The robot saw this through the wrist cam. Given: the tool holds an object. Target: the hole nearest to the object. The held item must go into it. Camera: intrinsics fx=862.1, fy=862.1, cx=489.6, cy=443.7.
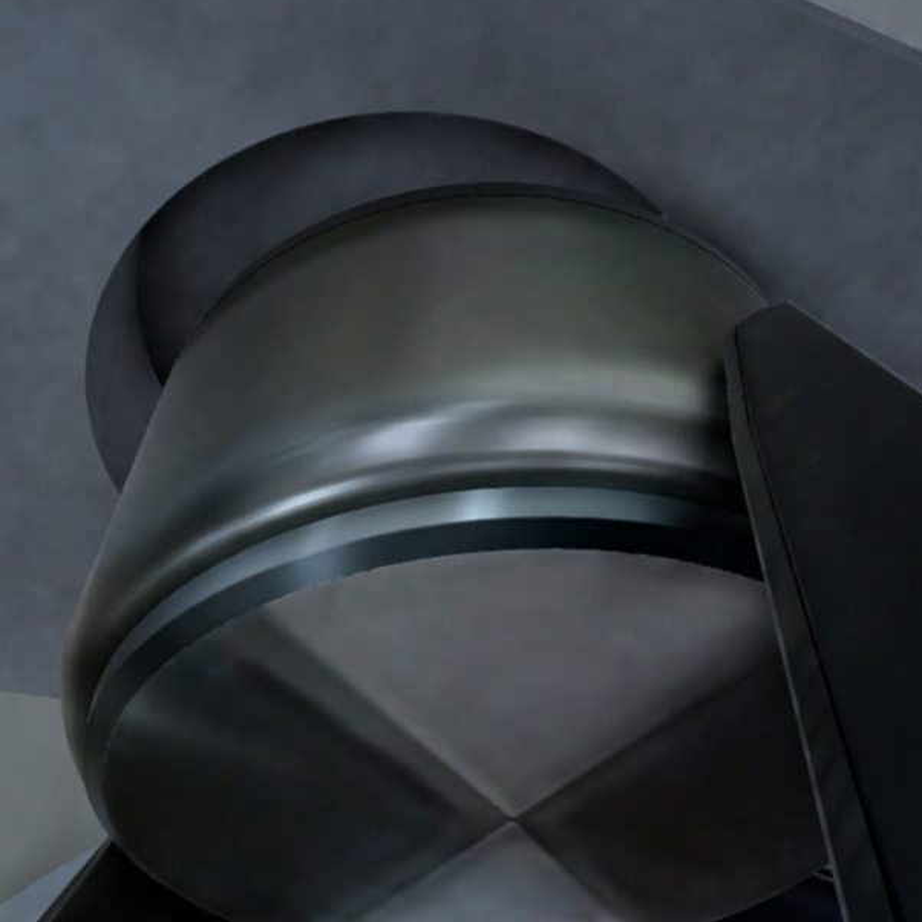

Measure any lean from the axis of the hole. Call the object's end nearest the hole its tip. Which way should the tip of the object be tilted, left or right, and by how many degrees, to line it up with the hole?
Left, 2 degrees
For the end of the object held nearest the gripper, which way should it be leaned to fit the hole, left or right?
right
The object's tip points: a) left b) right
b
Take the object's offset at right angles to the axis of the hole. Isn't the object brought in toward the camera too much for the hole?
No
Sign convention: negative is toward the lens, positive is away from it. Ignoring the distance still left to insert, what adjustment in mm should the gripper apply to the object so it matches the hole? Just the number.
-3.4
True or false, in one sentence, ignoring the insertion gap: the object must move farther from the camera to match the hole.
False, it must not move farther from the camera.
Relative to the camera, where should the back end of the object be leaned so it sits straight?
Toward the camera
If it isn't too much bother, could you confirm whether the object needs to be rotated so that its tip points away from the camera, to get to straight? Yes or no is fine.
Yes
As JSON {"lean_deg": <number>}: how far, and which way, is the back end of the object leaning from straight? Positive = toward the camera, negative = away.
{"lean_deg": -3}
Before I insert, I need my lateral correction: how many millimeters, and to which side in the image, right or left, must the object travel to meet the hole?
7.3 mm, left
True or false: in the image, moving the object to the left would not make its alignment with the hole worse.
True
